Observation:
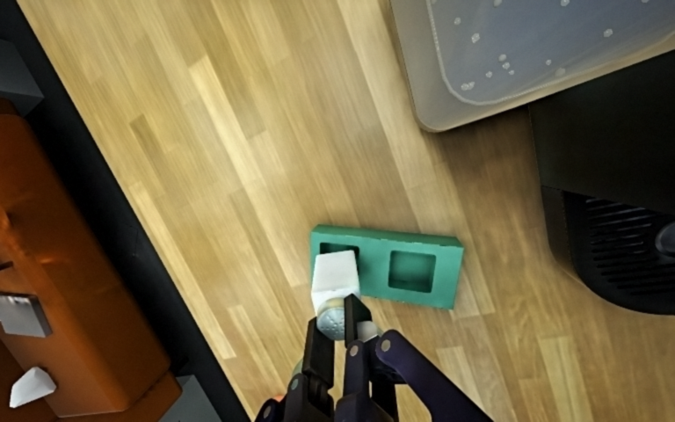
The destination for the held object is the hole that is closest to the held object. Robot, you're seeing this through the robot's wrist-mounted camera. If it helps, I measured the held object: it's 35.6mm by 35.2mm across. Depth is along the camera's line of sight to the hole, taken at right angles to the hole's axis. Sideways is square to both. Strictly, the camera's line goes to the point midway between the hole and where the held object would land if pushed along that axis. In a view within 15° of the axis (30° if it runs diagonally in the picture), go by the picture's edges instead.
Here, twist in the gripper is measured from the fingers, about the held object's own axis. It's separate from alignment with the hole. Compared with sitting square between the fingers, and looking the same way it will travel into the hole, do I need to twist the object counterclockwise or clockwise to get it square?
counterclockwise
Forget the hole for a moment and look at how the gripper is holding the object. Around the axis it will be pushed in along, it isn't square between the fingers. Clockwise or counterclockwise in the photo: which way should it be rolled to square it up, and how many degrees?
counterclockwise, 31 degrees
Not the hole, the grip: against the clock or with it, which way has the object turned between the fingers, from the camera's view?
with
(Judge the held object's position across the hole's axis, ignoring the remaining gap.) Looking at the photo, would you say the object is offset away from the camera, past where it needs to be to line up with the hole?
Yes
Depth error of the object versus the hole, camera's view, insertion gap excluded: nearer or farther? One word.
farther
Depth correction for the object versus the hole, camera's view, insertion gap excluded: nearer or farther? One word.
nearer
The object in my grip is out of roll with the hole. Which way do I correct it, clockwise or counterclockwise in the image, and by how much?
Clockwise, by 9°.
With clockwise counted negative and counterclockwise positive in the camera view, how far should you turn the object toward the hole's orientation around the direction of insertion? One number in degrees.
-9°
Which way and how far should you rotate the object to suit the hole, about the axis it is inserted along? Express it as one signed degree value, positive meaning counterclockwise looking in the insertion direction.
-9°
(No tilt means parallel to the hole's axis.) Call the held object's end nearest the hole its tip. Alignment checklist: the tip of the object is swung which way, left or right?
left
